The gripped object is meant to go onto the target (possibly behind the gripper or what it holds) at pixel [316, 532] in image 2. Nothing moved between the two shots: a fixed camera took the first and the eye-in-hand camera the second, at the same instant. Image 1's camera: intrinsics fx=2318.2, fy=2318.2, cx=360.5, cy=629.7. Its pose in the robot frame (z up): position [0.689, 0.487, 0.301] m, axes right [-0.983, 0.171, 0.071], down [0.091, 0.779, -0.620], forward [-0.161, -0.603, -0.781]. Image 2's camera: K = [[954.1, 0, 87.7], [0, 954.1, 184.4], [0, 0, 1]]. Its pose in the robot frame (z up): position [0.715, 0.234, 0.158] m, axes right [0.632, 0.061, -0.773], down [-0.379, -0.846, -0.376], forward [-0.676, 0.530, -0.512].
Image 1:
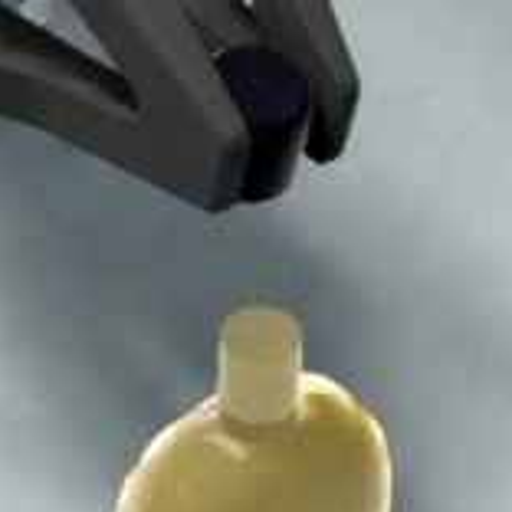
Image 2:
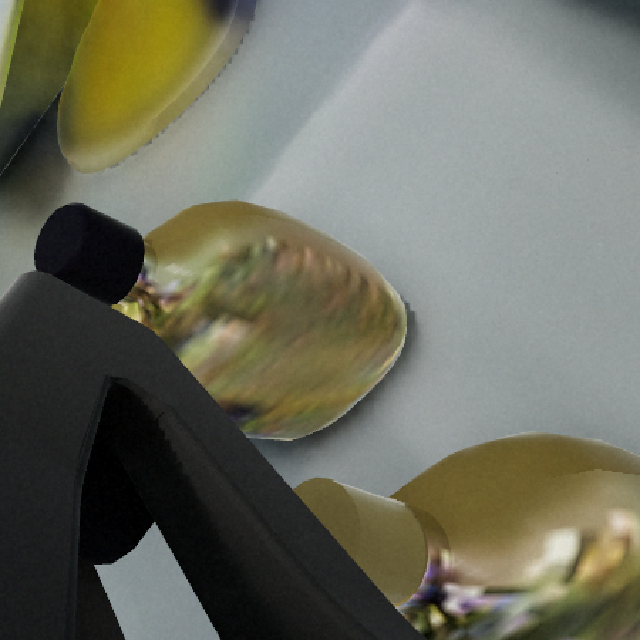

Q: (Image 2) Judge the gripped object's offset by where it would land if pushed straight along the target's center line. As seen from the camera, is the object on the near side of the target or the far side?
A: near

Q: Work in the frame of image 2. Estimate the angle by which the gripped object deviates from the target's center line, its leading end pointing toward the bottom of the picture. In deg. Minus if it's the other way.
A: 6

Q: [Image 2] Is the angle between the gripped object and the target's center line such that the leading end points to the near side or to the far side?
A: near side

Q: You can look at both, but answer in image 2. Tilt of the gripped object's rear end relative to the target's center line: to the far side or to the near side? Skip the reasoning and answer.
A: far side
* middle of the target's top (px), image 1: [261, 335]
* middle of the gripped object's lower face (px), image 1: [240, 161]
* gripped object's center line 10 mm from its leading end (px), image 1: [251, 107]
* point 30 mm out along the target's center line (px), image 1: [270, 168]
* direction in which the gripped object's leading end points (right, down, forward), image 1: [-0.18, 0.51, 0.84]
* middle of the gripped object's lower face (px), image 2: [126, 478]
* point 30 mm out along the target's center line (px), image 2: [102, 469]
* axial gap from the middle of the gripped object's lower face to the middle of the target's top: 30 mm
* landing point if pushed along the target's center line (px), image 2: [345, 542]
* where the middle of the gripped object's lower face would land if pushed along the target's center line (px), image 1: [233, 329]
